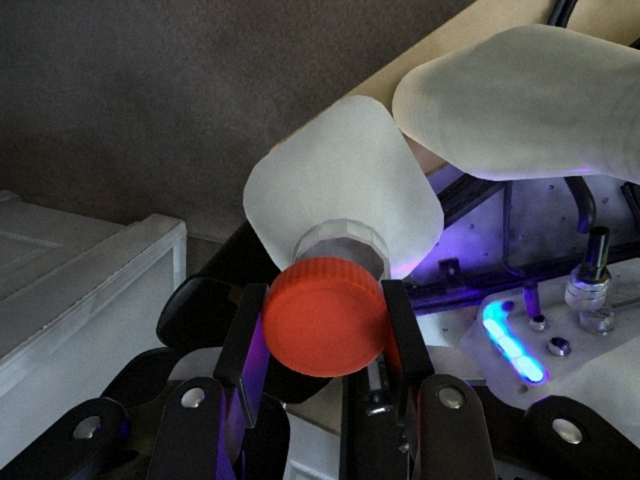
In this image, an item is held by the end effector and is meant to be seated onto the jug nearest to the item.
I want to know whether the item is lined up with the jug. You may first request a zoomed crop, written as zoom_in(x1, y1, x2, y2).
zoom_in(240, 200, 430, 390)
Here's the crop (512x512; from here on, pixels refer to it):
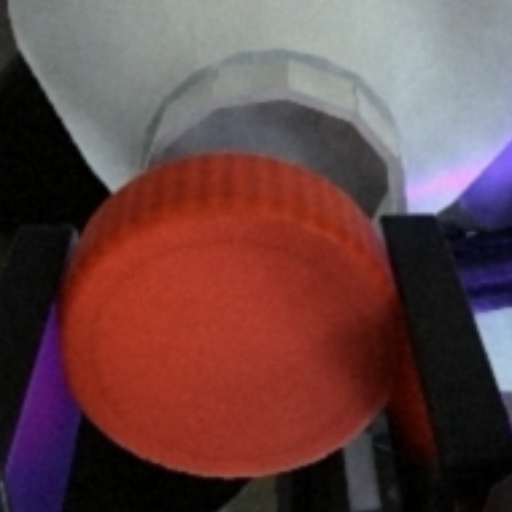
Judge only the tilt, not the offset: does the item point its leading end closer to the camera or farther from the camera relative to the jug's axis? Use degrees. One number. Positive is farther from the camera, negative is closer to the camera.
1
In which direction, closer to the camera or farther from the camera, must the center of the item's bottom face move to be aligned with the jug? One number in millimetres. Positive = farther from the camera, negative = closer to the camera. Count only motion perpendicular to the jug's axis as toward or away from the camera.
-9
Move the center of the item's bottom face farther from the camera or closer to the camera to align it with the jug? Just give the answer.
closer
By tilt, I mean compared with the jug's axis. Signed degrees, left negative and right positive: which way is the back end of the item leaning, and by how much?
+3°
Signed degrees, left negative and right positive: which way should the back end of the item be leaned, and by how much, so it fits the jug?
-3°
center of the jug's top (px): (272,213)
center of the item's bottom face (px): (229,286)
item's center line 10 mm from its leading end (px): (228,339)
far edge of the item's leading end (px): (222,404)
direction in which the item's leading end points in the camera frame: [0.03, -0.41, 0.91]
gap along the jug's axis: 3 mm
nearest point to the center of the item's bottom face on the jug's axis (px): (271,228)
